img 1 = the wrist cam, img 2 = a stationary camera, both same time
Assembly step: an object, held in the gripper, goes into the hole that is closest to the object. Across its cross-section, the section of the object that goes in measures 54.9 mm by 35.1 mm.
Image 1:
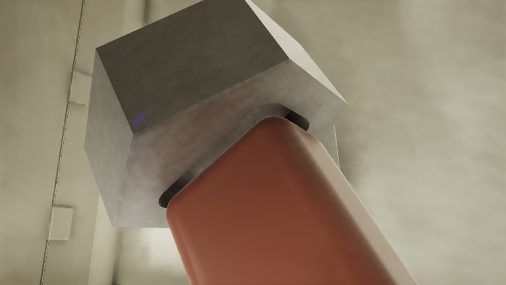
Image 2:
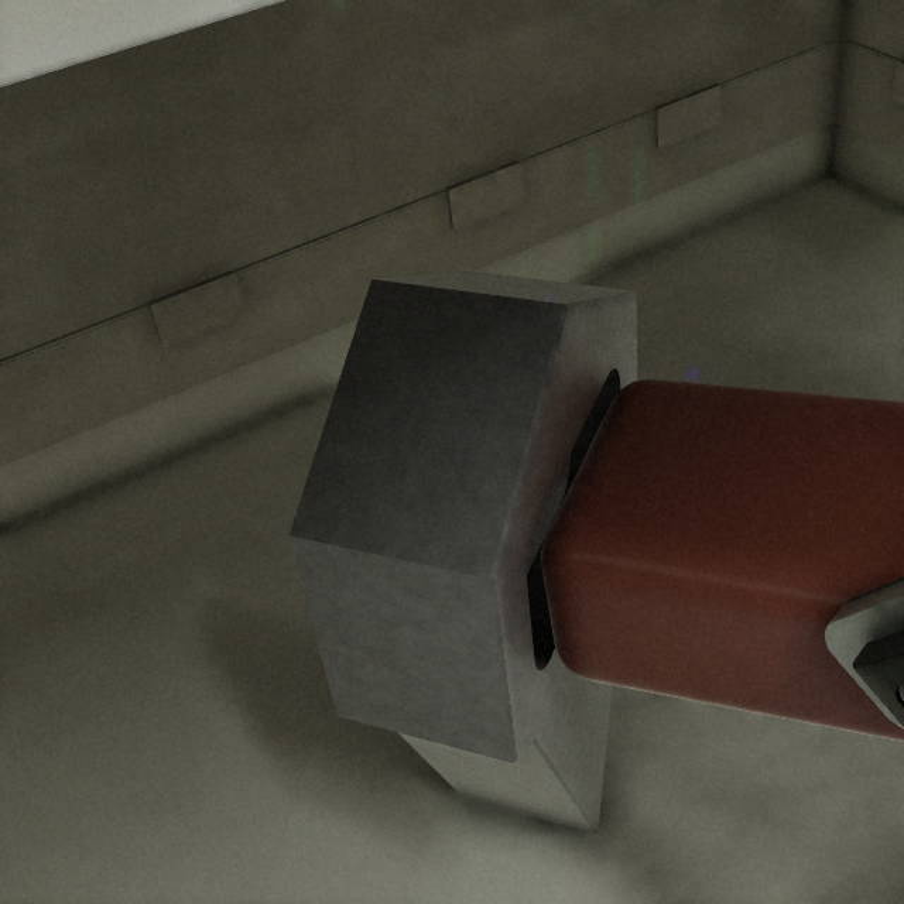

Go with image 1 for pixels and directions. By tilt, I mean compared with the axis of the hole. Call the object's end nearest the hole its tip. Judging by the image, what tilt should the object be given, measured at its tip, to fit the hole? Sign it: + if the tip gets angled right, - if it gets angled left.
-2°
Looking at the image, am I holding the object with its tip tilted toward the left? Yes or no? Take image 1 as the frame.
No
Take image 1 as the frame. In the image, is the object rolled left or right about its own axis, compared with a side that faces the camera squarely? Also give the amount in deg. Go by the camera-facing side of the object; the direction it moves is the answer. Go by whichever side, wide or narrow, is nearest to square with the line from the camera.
left, 25 degrees
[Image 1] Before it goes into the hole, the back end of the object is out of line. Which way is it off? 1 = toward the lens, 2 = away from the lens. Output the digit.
1
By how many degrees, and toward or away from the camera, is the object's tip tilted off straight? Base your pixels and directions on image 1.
4 degrees, away from the camera.
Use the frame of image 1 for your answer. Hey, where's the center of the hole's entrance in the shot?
[236, 163]
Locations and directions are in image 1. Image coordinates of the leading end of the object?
[237, 166]
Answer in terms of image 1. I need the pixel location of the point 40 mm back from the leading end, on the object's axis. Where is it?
[290, 267]
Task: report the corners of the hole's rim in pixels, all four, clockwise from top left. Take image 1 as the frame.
[148, 206], [267, 96], [316, 124], [213, 212]
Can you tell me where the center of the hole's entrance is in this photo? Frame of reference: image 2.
[579, 514]
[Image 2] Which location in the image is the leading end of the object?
[583, 519]
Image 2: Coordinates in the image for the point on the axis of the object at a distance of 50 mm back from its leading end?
[862, 557]
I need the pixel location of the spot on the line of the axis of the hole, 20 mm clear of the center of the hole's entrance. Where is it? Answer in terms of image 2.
[685, 535]
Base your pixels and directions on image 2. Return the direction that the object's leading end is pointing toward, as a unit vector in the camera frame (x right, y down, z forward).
[-0.91, -0.11, 0.40]
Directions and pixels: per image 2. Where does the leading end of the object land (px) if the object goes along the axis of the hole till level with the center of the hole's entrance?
[579, 518]
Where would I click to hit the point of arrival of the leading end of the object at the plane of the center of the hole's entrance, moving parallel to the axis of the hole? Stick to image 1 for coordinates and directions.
[236, 164]
